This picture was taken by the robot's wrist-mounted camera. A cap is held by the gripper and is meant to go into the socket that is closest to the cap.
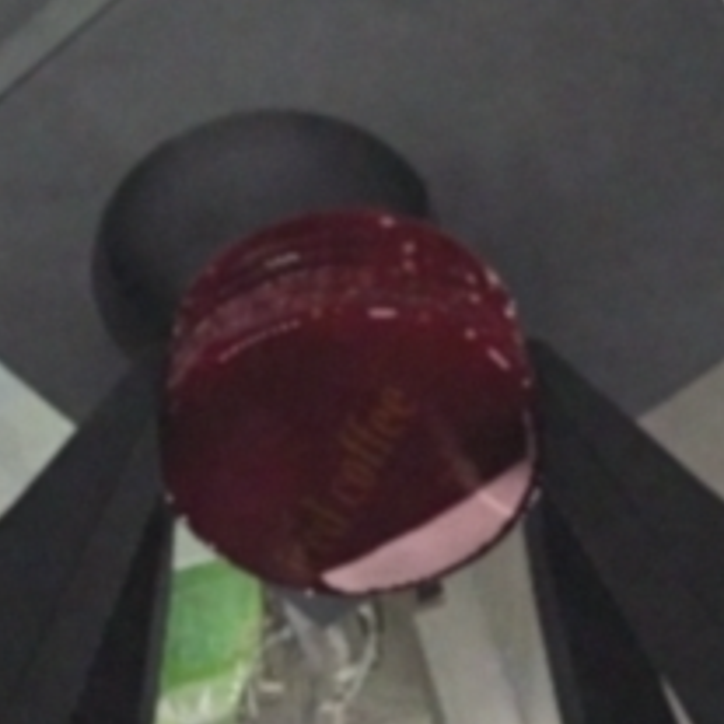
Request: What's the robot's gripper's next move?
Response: Swing the cap's back end 5 degrees right and 3 degrees closer to the camera, pivoting on its leading end. Move the cap 7 mm left and 3 mm closer to the camera. Then push it straight in.
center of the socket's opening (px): [270, 271]
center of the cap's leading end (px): [344, 344]
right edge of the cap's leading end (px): [514, 329]
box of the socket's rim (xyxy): [90, 109, 444, 414]
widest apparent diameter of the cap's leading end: 340 px
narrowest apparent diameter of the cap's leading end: 269 px
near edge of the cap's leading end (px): [325, 200]
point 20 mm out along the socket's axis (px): [280, 382]
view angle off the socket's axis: 34 degrees
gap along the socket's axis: 12 mm
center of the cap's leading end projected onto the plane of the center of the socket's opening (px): [332, 284]
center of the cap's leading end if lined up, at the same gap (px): [276, 330]
